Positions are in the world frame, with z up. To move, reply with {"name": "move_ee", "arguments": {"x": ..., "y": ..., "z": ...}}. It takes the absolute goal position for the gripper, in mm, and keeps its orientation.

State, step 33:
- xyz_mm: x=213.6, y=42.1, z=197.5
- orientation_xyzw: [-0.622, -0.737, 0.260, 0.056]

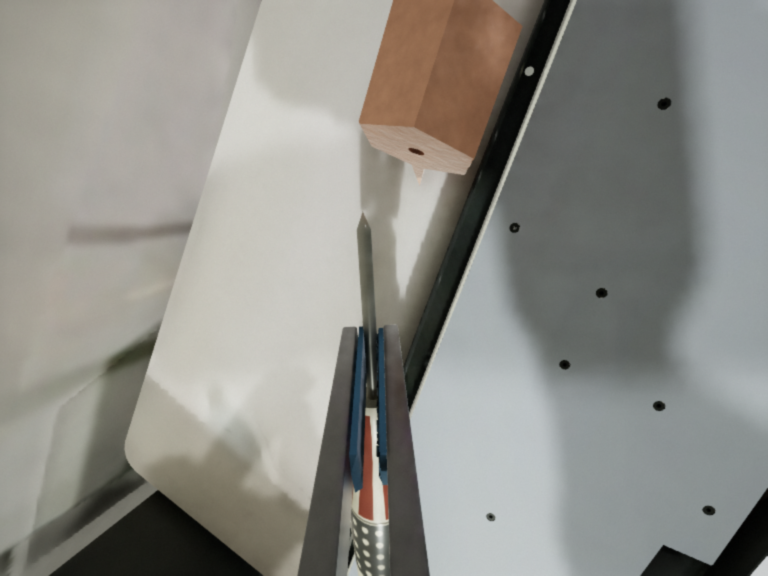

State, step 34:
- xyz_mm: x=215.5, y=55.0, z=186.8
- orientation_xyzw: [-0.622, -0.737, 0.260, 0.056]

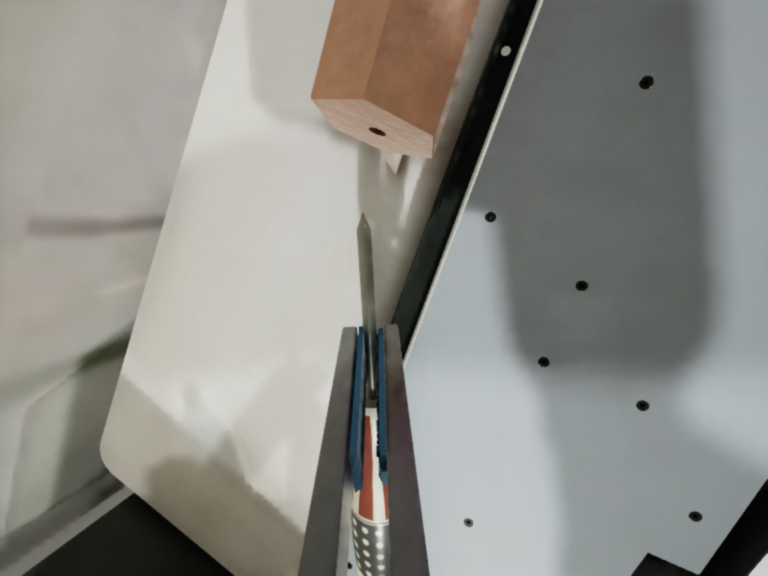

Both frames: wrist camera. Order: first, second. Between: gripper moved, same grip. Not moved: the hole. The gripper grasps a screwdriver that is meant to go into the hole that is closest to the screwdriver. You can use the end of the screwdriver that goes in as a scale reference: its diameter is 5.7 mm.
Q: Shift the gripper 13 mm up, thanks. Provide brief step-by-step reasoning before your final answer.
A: Now at x=215.5, y=55.0, z=186.8
Move by x=0.0, y=0.0, z=13.0
x: 215.5 + 0.0 = 215.5
y: 55.0 + 0.0 = 55.0
z: 186.8 + 13.0 = 199.8
Final answer: {"name": "move_ee", "arguments": {"x": 215.5, "y": 55.0, "z": 199.8}}
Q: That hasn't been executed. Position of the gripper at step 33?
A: x=213.6, y=42.1, z=197.5
